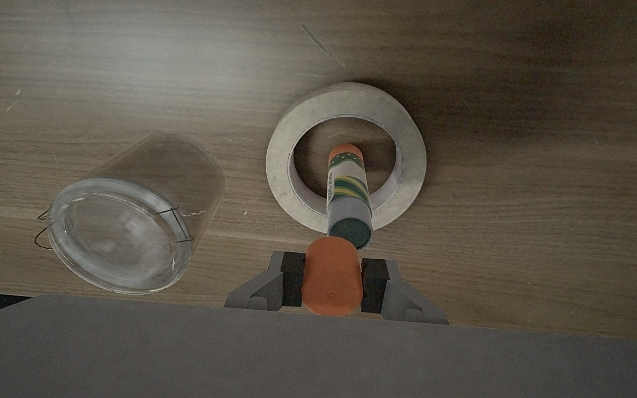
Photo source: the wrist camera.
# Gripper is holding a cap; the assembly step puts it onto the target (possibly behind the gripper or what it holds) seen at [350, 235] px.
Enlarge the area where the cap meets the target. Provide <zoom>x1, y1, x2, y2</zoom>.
<zoom>270, 170, 430, 330</zoom>
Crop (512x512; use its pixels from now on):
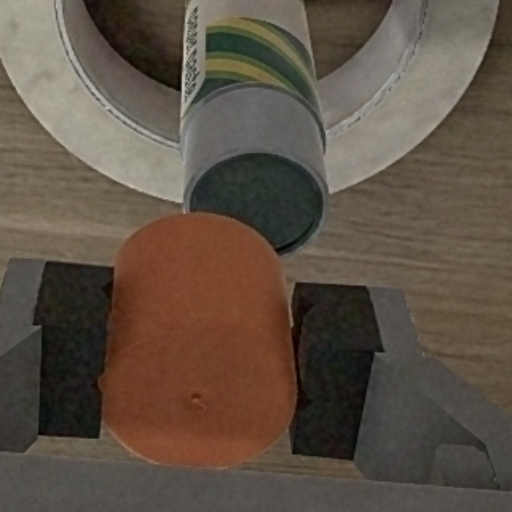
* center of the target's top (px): (256, 208)
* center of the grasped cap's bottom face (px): (196, 286)
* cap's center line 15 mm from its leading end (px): (196, 353)
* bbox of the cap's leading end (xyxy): [108, 211, 285, 355]
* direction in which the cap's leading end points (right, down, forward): [0.04, -0.46, 0.89]
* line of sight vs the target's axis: 37.0°
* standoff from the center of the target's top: 20.0 mm
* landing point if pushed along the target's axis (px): (198, 205)
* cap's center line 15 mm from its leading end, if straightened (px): (195, 358)
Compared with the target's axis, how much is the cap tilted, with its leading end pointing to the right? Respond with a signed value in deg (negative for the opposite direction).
-0.7
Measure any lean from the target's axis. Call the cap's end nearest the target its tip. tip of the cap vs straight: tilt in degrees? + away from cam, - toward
+3.7°
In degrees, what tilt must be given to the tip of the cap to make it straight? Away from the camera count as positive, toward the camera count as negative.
-3.7°
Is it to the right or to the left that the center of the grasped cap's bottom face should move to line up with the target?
right
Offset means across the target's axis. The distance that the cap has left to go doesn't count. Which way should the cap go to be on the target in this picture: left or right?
right
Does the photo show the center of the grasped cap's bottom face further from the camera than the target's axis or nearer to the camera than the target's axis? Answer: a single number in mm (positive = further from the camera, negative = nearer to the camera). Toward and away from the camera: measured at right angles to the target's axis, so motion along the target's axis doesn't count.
-0.7
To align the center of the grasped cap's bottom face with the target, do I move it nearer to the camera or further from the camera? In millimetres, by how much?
0.7 mm further
